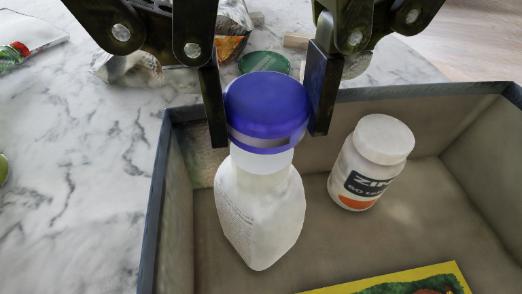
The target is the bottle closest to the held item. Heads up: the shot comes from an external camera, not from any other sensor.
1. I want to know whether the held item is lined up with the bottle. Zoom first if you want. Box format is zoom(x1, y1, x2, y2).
zoom(200, 60, 350, 210)
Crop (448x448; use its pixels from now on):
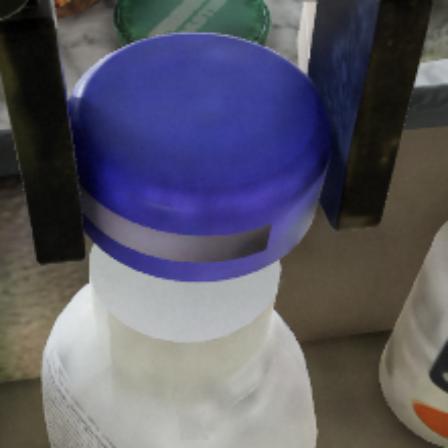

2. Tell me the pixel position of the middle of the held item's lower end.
[195, 187]

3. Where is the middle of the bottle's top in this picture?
[185, 261]

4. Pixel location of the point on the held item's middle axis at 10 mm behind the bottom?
[198, 142]

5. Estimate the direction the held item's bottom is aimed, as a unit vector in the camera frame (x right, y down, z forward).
[-0.04, 0.61, 0.79]

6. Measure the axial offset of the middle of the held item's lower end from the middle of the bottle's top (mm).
24.0

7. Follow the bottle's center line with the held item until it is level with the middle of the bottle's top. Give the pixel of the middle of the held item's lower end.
[189, 277]

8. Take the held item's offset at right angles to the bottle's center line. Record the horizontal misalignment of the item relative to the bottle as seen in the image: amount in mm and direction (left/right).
0.9 mm right

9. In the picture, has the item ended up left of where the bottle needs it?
No

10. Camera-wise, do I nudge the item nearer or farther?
farther

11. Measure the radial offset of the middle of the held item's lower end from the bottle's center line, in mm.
3.7
